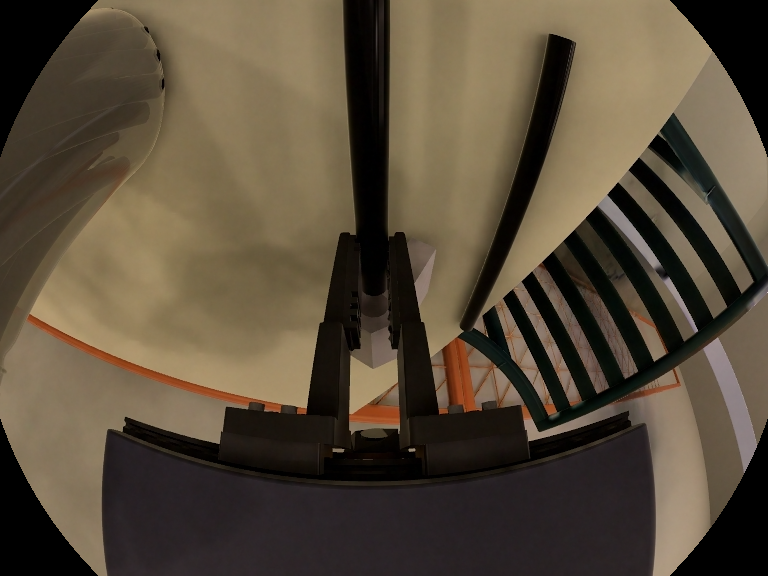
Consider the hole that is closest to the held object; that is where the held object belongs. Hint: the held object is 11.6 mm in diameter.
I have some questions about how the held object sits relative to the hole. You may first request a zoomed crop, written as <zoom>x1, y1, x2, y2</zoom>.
<zoom>340, 180, 490, 330</zoom>
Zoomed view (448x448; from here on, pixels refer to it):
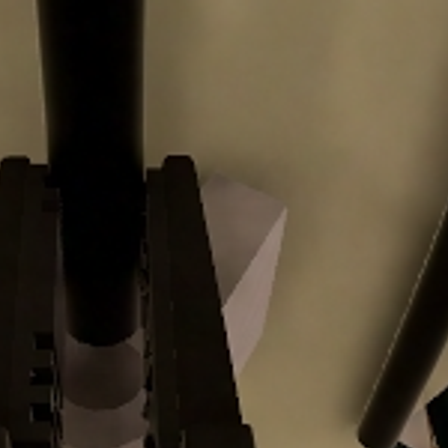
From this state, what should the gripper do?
Shift the held object 4.1 mm toward the camera. Then slide it straight in.
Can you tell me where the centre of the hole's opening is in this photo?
[100, 372]
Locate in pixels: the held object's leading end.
[101, 315]
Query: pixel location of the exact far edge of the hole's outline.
[99, 335]
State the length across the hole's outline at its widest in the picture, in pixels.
91 px
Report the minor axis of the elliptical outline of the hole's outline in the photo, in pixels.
74 px
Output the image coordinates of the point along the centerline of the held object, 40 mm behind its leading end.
[93, 71]
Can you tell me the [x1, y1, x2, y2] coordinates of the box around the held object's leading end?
[61, 285, 142, 347]
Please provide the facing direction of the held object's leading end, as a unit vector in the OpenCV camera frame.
[0.00, 0.65, 0.76]
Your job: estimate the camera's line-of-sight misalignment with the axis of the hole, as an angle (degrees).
36°
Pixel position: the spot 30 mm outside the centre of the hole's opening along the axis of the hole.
[95, 224]
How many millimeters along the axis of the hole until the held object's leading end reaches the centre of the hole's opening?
7.9 mm
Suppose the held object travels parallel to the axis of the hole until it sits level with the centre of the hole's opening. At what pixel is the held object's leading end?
[102, 349]
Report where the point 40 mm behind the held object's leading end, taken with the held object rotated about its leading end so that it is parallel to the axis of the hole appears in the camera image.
[96, 78]
